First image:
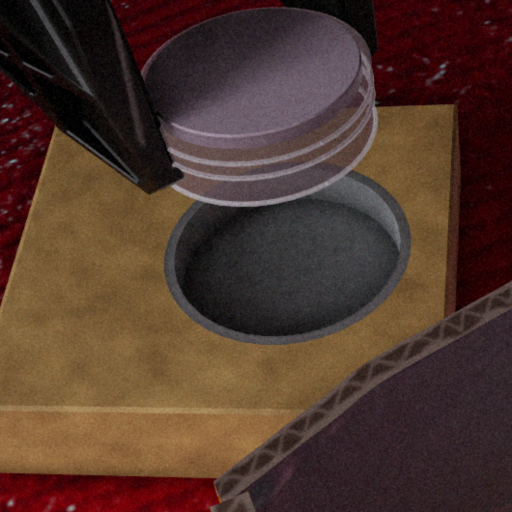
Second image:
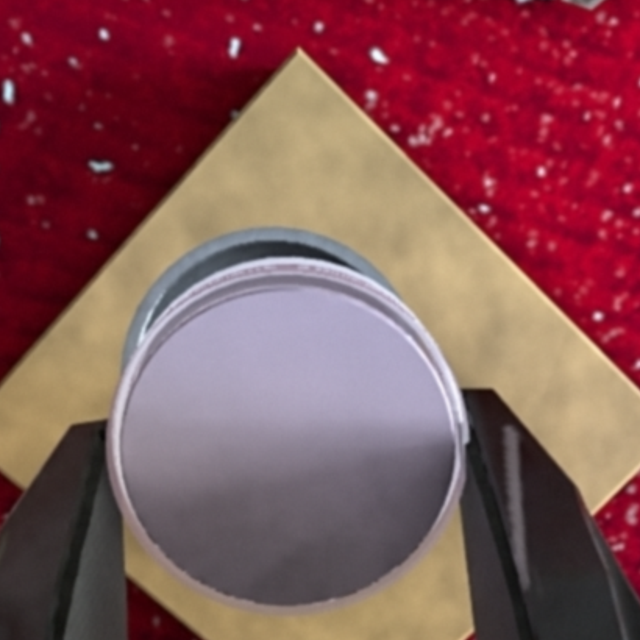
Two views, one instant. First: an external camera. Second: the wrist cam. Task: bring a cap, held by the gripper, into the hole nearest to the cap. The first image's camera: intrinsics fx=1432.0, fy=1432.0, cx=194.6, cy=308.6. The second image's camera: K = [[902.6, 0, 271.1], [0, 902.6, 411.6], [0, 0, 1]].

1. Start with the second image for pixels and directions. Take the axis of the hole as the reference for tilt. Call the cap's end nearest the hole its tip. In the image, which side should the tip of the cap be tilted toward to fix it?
Left

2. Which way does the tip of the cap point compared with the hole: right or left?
Right

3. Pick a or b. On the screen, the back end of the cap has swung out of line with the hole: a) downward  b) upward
a
